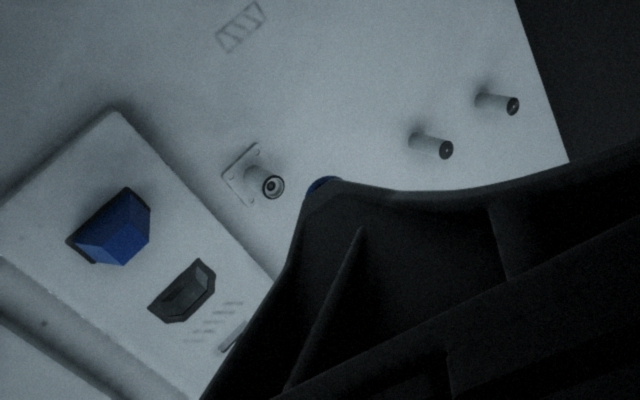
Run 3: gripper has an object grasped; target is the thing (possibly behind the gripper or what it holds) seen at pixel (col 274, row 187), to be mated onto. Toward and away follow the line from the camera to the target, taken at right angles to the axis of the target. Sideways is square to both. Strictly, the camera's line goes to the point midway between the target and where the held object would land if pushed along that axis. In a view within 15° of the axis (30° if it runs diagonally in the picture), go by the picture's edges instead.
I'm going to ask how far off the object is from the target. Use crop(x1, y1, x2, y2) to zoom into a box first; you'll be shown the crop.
crop(230, 120, 390, 280)
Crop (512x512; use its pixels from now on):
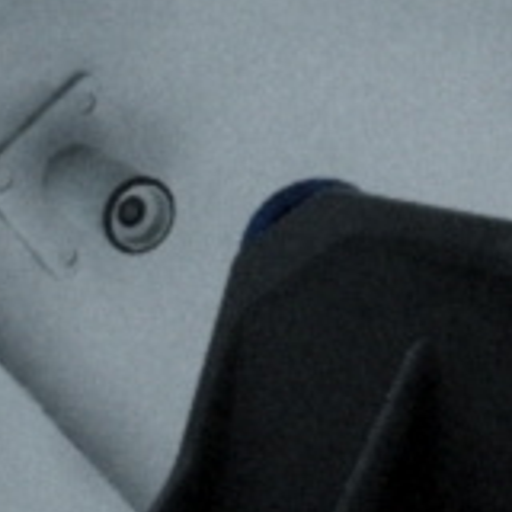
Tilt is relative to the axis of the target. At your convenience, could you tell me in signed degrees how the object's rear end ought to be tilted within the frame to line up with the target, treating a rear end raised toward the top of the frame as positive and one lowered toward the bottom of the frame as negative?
+11°
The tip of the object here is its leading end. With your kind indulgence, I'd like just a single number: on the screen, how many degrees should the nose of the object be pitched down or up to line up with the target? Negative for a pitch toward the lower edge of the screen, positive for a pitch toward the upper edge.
-11°
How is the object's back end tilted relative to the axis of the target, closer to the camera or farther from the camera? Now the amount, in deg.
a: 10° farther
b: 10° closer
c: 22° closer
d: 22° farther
b
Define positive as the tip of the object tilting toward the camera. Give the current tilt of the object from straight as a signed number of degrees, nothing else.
-10
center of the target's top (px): (141, 217)
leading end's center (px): (311, 249)
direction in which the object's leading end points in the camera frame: [-0.30, -0.38, 0.87]
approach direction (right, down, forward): [-0.53, -0.28, 0.80]
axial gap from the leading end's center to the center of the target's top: 28.5 mm
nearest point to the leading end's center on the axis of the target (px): (287, 299)
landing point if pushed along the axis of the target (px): (162, 173)
